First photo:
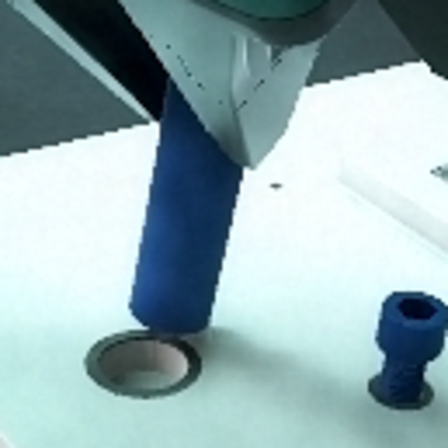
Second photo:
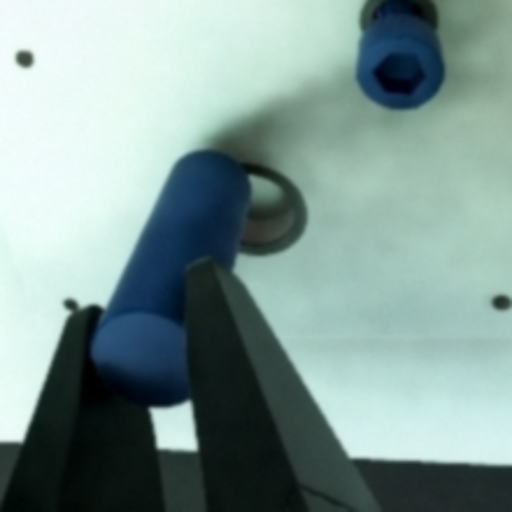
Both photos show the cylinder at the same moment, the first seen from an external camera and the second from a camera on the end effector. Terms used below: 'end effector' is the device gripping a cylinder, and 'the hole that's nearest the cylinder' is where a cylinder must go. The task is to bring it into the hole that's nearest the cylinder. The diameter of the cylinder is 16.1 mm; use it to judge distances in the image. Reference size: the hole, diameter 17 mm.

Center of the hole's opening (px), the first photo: [143, 362]
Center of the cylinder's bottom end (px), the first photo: [169, 314]
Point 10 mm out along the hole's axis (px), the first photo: [144, 318]
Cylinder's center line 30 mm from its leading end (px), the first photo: [198, 172]
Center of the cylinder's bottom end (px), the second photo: [209, 187]
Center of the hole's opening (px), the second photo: [250, 211]
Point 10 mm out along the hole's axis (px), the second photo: [242, 244]
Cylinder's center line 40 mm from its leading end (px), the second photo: [163, 318]
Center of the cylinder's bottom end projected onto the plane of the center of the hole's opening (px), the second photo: [214, 173]
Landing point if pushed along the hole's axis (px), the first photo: [168, 334]
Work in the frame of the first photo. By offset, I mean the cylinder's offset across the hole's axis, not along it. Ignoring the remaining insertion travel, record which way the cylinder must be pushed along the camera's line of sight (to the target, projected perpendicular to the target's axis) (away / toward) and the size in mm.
Toward, 9.9 mm
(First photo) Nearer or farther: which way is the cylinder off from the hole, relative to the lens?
Farther
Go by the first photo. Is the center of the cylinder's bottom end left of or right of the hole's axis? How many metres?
Right, 0.0046 m
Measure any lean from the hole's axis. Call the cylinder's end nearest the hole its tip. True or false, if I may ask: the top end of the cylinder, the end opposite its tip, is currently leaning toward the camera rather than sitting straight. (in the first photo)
False
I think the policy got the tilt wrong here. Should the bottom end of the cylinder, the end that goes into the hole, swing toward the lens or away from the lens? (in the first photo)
away
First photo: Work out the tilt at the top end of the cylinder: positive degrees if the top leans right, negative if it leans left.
+8°
